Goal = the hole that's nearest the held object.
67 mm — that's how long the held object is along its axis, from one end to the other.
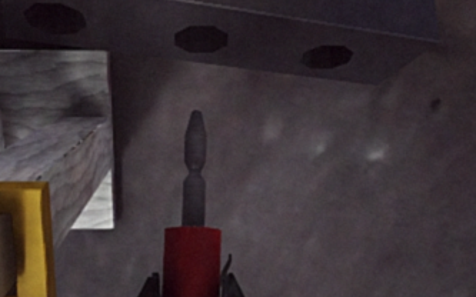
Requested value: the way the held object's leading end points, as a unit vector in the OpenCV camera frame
[0.02, -0.97, 0.26]
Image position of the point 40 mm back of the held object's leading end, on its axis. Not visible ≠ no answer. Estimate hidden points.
(192, 261)
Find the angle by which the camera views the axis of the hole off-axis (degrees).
61 deg
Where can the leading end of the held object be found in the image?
(196, 111)
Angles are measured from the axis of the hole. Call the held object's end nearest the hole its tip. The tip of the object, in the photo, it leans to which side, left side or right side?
right
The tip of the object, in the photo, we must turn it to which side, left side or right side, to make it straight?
left
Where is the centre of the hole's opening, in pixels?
(201, 40)
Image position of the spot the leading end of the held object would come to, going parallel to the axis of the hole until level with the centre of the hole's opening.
(196, 38)
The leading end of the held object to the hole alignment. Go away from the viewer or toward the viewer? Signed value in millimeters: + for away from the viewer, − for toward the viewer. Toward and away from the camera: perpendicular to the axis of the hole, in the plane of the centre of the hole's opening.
1
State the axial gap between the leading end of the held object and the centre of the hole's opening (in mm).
22 mm
